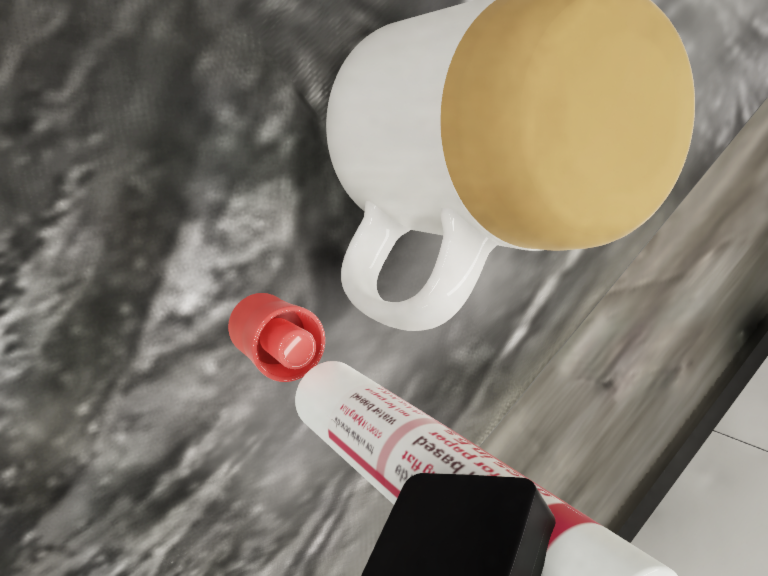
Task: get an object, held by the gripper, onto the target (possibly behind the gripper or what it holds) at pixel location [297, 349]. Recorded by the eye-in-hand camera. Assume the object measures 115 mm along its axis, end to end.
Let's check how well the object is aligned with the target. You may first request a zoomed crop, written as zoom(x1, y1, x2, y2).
zoom(200, 290, 420, 510)
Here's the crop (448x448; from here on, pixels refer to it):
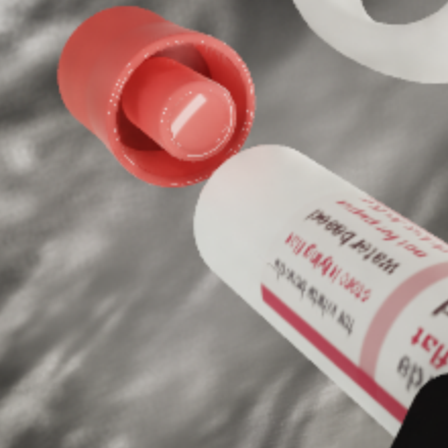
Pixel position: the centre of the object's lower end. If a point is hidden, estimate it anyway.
(259, 212)
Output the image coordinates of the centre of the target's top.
(199, 121)
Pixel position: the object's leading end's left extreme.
(191, 225)
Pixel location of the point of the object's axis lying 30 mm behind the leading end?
(386, 309)
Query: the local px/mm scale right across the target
8.3
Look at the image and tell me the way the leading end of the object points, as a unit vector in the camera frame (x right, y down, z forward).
[-0.49, -0.18, 0.85]
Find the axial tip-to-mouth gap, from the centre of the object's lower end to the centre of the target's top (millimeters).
2.1 mm
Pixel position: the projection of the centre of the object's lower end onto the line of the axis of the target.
(206, 126)
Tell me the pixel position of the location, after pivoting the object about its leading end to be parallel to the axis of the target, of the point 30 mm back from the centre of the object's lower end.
(385, 306)
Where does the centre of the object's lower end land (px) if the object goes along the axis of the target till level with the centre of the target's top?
(251, 207)
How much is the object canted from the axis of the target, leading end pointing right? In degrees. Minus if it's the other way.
-0.2
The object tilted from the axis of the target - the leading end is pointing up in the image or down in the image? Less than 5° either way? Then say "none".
none
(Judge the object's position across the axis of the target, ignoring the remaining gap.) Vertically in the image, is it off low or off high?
Low
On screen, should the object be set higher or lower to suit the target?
higher
